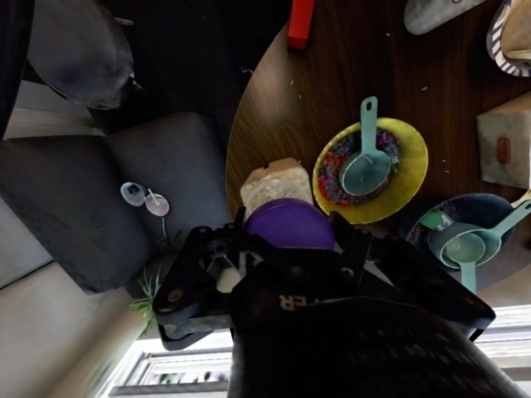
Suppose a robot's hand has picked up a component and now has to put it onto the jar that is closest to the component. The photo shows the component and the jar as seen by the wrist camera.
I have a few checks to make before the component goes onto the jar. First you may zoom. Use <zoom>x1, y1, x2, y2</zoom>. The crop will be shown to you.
<zoom>210, 120, 370, 280</zoom>
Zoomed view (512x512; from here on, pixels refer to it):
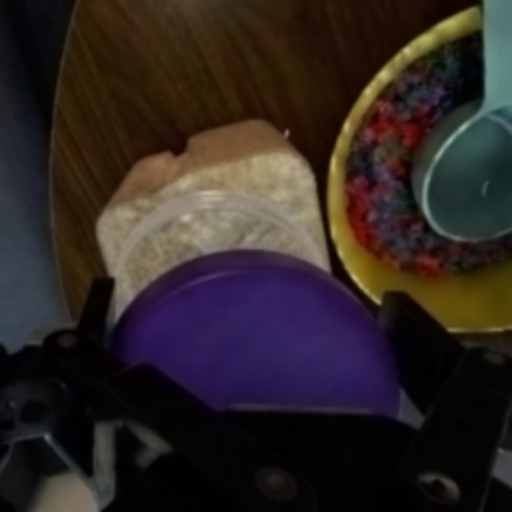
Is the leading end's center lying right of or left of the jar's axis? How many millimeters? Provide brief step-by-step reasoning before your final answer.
Leading end at (242, 388), jar at (219, 312)
Gap along the axis ≈ 36.0 mm
Pushed straight on, it lands at (236, 332)
Its miss has a component of 15.3 px right
Scale that way ≈ 2.53 px/mm
Offset = 15.3 / 2.53 = 6.0 mm
=> 6.0 mm right
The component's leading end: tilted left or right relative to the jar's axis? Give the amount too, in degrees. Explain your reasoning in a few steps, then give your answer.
Leading end at (242, 388)
10 mm back along its center line: (247, 405)
If it were straight, that would be at (244, 408)
The difference has a component of 2.9 px right
At about 3.23 px/mm, that's 2.9 / 3.23 = 0.9 mm
Its back end leans asin(0.9 / 10) = 5° that way, so its leading end points left
=> 5° left
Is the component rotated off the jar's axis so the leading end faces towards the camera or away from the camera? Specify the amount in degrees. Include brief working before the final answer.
If it were straight, the component would be seen about 37° from end-on
It's seen about 33° from end-on
Its back end leans 37 - 33 = 4° towards the camera, so its leading end points away from the camera
=> 4° away
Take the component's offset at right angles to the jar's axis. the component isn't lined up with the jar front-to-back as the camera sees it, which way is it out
back, away from the camera
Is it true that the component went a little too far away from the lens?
Yes
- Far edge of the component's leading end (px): (251, 505)
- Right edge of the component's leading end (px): (386, 373)
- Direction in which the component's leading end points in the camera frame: [-0.02, -0.28, 0.96]
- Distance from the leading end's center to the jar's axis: 11.1 mm
